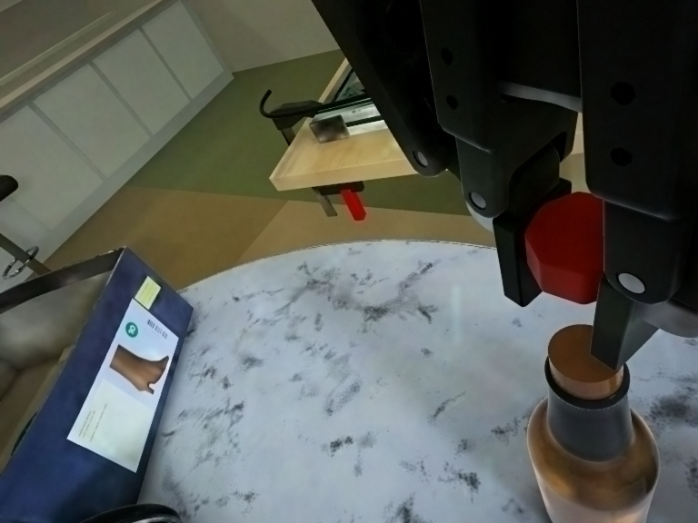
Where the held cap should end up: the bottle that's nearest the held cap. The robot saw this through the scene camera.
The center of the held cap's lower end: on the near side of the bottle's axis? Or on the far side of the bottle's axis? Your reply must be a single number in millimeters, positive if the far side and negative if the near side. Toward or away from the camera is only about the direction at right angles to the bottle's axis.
4

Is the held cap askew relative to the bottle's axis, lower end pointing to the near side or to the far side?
Far side

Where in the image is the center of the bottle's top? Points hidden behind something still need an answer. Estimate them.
(584, 351)

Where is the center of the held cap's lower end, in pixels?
(580, 261)

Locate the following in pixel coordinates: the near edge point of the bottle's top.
(585, 382)

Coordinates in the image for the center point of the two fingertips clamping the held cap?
(577, 307)

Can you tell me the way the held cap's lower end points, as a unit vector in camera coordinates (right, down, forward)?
[0.41, 0.55, 0.72]

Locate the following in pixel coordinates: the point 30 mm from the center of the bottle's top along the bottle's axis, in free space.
(581, 291)

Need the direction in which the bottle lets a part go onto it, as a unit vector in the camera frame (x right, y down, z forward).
[0.39, 0.66, 0.64]

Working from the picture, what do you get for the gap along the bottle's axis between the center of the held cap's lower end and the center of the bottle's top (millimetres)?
37 mm

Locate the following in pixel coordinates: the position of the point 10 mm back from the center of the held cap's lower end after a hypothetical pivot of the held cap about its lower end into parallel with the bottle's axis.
(579, 233)

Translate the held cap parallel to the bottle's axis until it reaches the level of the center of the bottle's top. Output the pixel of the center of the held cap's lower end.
(584, 339)
